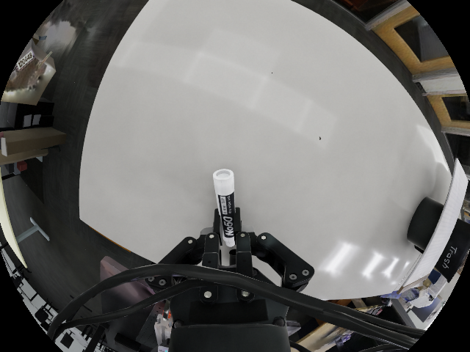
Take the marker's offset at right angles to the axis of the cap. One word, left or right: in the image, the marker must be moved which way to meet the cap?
right
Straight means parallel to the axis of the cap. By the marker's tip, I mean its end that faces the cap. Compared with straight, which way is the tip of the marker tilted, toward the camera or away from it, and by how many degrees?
Away from the camera, 19.4°
